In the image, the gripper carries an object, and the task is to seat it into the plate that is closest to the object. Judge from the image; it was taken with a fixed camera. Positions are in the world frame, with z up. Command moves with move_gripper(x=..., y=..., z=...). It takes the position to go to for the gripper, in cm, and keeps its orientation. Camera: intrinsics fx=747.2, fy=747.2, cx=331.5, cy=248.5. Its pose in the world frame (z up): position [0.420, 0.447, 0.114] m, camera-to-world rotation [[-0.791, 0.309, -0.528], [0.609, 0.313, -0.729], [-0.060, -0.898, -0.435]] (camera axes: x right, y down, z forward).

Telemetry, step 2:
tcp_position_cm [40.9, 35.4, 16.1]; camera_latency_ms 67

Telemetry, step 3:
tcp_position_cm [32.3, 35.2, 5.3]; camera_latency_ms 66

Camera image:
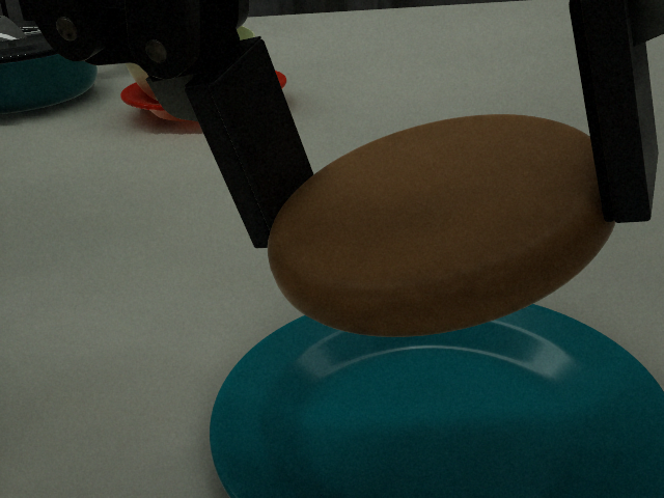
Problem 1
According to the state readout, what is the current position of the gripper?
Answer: [32.3, 35.2, 5.3]

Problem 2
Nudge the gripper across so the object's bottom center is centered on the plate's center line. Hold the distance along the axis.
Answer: move_gripper(x=32.1, y=34.8, z=5.3)

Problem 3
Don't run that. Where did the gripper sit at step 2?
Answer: [40.9, 35.4, 16.1]

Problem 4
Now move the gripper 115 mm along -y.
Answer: move_gripper(x=32.3, y=23.7, z=5.3)
